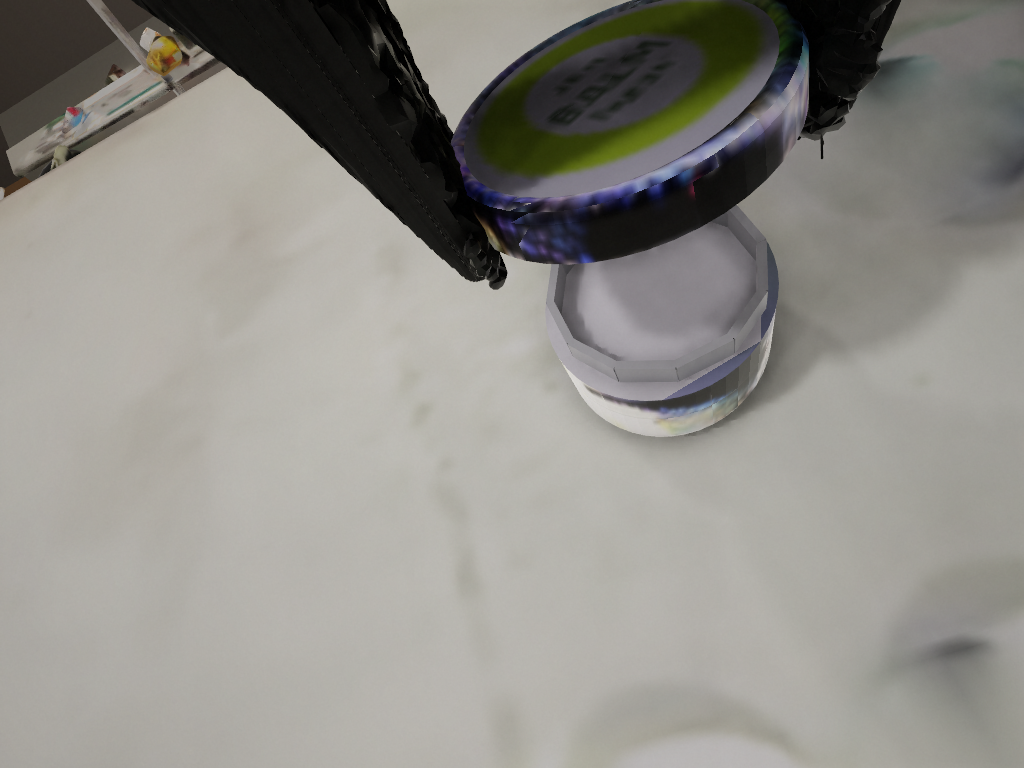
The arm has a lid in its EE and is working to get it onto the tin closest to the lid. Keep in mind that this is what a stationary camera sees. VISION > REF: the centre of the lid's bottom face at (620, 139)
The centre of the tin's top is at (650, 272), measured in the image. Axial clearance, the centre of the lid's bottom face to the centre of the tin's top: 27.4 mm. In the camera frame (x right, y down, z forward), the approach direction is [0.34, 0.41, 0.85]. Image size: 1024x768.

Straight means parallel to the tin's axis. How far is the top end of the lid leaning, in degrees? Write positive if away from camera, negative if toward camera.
+11°

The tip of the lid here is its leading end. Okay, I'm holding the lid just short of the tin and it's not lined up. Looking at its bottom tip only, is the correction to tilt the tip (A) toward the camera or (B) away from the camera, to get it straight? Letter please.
B

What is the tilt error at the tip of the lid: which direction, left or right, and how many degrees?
Right, 2°

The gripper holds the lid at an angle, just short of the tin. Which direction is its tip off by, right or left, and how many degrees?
Right, 2 degrees
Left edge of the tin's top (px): (545, 299)
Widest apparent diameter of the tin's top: 225 px
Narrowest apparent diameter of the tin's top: 177 px
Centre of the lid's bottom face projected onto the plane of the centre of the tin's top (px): (649, 271)
